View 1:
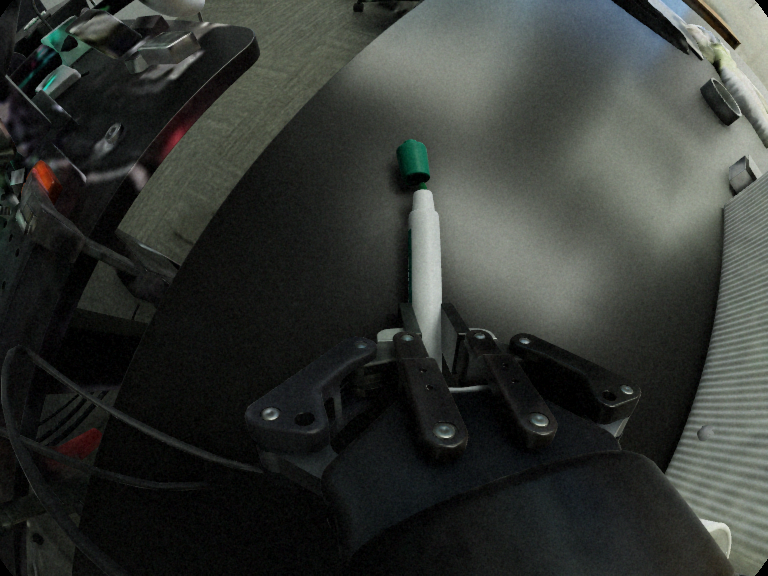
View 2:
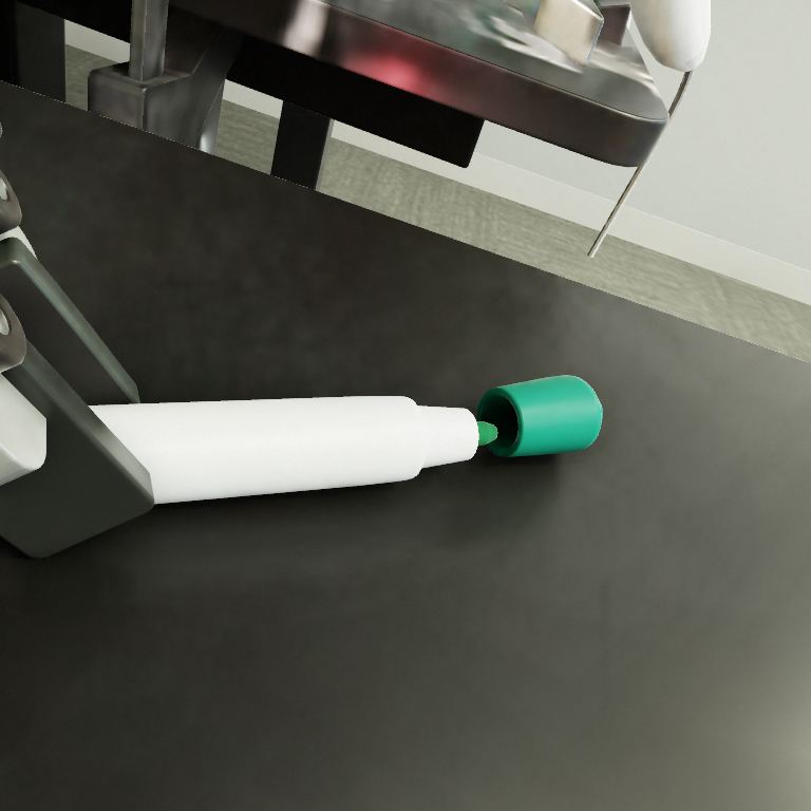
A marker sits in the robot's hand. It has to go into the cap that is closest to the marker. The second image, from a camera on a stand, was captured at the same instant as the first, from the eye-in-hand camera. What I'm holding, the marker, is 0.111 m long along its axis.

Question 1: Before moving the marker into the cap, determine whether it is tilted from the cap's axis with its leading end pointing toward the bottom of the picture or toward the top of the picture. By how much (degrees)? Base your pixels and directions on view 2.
3.5° down
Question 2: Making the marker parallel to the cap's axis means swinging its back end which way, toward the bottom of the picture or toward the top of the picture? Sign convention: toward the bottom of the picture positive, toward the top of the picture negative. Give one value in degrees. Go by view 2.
3.5
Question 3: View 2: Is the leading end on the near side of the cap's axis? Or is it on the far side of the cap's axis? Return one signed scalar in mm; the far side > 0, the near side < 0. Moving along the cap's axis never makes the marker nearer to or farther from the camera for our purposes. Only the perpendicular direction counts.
-2.5
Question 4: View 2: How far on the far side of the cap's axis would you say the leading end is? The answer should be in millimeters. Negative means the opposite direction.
-2.5
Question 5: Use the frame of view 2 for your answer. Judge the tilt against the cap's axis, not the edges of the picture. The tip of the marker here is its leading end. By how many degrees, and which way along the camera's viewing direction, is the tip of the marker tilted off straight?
4.3° toward the camera
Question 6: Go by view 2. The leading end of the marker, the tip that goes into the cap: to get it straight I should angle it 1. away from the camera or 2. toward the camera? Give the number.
1
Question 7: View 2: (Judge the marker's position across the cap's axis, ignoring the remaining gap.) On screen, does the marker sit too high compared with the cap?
No
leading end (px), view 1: [422, 183]
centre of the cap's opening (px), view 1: [416, 179]
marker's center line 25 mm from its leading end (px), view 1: [423, 221]
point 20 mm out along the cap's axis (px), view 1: [420, 208]
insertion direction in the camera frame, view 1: [-0.08, -0.97, 0.21]
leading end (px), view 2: [494, 432]
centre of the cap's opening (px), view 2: [498, 422]
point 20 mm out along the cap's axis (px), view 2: [422, 432]
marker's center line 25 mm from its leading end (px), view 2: [389, 438]
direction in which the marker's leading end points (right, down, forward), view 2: [0.91, -0.04, 0.42]
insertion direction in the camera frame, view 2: [0.87, -0.09, 0.49]
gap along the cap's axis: 3.3 mm
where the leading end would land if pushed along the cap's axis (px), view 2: [506, 430]
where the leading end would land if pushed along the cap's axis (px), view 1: [421, 178]
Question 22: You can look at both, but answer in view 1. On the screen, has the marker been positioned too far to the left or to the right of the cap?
It has been positioned too far to the right.
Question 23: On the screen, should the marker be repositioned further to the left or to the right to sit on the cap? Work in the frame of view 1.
It should be repositioned further to the left.
